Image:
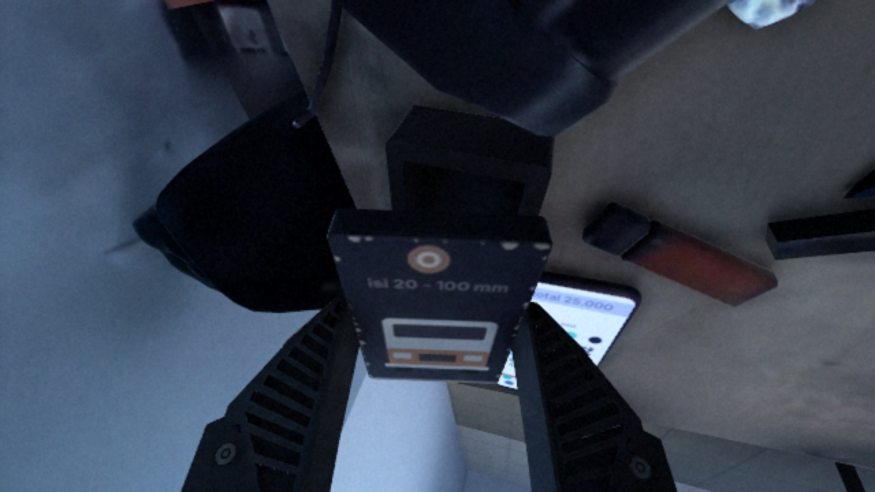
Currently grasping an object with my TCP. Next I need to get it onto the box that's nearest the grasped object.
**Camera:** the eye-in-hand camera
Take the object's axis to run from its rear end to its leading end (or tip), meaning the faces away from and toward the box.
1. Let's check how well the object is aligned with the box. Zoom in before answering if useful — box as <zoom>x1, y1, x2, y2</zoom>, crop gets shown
<zoom>280, 0, 760, 480</zoom>
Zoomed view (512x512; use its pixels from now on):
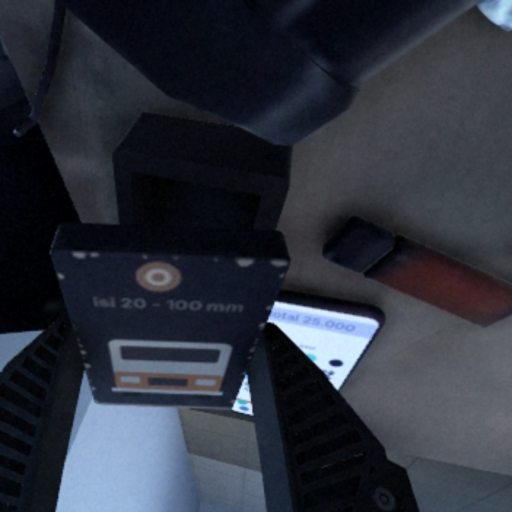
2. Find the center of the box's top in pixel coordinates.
(188, 262)
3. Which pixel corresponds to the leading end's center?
(166, 327)
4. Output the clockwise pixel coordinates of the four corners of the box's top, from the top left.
(110, 146), (293, 178), (240, 339), (127, 310)
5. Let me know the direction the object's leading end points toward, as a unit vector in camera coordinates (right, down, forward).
[0.03, -0.73, 0.68]
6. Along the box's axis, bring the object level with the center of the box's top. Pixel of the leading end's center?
(189, 258)
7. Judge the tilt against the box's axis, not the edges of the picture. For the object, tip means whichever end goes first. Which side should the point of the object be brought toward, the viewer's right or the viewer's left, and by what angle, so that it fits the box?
The viewer's right, 14°
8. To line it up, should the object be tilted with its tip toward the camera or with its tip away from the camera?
Tilt it 3° with its tip toward the camera.
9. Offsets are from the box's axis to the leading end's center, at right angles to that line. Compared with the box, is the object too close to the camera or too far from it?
Too close
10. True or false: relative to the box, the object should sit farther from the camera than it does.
True
